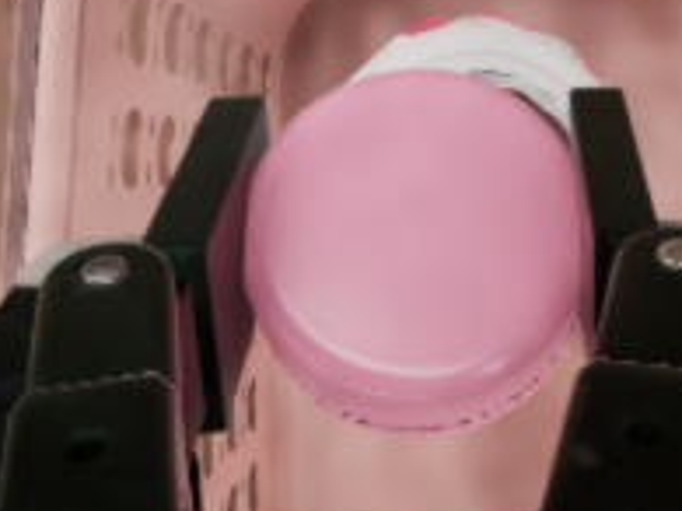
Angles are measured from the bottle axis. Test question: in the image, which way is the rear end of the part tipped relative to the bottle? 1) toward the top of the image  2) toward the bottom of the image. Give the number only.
1
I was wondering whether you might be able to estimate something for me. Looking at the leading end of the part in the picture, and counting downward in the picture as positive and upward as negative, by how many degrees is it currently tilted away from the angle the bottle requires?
+25°
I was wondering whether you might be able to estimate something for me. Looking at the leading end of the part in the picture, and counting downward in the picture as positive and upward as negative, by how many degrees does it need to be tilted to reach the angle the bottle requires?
-25°
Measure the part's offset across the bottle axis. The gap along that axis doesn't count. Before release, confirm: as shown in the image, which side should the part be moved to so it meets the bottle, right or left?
Right
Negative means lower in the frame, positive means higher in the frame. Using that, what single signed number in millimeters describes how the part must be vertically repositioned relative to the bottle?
+7.7 mm
